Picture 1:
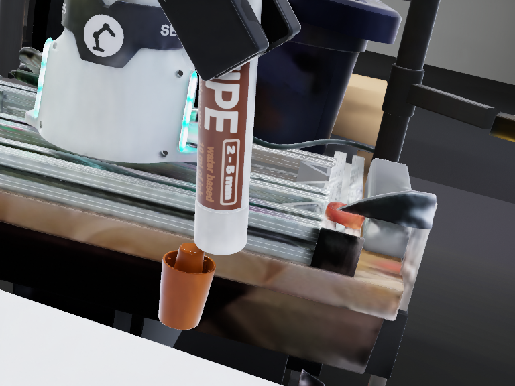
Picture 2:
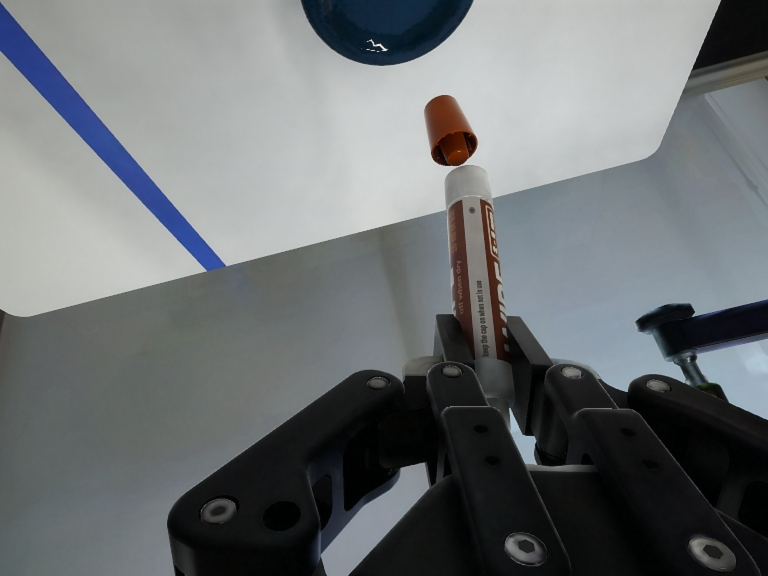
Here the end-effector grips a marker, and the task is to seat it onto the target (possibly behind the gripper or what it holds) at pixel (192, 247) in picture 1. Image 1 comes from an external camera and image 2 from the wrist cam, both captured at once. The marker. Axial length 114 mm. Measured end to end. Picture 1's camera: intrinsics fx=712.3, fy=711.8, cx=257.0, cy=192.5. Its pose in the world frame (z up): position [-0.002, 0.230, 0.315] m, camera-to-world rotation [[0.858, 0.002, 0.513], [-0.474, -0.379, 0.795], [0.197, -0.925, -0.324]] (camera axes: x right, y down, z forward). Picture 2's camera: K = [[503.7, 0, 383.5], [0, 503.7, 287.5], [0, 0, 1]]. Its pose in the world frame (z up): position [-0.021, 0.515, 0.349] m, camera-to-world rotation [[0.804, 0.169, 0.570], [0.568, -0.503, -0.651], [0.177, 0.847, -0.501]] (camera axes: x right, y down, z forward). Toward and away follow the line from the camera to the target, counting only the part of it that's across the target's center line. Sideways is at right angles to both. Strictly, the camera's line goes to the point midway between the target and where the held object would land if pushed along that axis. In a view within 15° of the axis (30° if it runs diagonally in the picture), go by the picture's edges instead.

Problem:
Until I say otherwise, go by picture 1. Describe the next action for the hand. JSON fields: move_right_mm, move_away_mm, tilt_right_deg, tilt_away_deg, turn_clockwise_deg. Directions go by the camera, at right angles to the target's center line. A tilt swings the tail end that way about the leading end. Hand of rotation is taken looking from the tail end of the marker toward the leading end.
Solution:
{"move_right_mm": -9.1, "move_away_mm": 0.4, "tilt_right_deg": 7, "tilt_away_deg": 9, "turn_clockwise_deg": 0}
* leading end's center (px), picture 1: (220, 241)
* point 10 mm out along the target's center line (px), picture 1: (197, 220)
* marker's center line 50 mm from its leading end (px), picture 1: (226, 104)
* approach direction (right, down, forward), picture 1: [-0.20, 0.93, 0.32]
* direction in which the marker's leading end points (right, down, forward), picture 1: [-0.06, 0.88, 0.48]
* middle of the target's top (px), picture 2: (458, 159)
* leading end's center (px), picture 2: (466, 181)
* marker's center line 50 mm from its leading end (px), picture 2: (476, 286)
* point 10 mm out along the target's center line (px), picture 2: (464, 178)
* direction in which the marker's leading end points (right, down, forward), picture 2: [0.02, -0.84, 0.55]
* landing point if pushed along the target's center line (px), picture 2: (464, 173)
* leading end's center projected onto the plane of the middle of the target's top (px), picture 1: (218, 252)
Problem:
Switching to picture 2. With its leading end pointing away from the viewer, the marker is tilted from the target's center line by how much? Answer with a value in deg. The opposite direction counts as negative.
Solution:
+6.7
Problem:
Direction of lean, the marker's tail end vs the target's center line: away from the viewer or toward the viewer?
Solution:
toward
